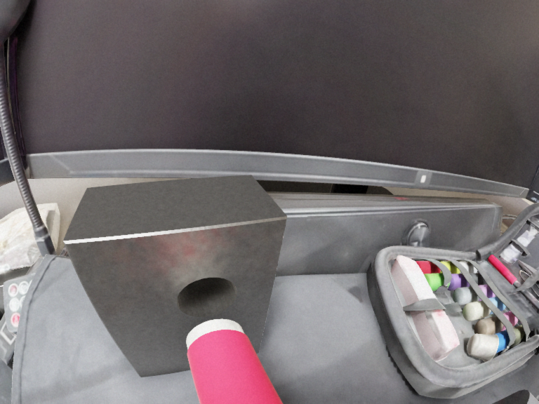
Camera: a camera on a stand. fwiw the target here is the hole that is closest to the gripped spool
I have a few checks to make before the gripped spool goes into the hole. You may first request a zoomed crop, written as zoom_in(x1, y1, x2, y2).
zoom_in(100, 204, 300, 404)
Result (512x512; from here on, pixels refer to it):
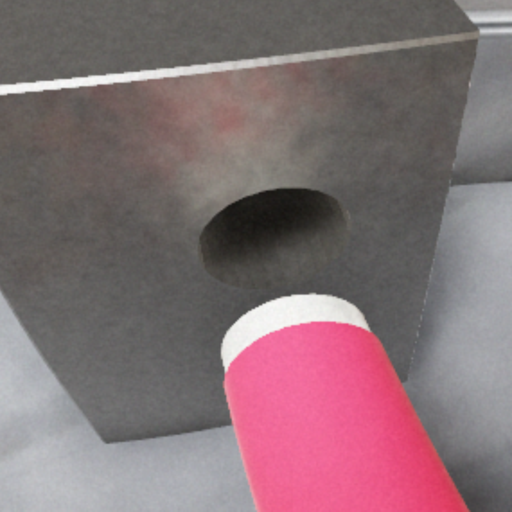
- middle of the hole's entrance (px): [276, 242]
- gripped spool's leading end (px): [294, 342]
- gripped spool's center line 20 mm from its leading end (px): [350, 490]
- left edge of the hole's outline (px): [200, 261]
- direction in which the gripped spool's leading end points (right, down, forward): [-0.40, -0.33, 0.85]
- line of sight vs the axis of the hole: 52 degrees
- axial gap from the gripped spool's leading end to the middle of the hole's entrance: 16.0 mm
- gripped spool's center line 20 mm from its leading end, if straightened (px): [354, 500]
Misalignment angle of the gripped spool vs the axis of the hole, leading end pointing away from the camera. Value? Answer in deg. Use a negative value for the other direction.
9
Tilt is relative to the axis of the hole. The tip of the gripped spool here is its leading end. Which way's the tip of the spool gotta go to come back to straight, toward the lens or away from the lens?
Toward
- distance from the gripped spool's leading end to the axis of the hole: 2.3 mm
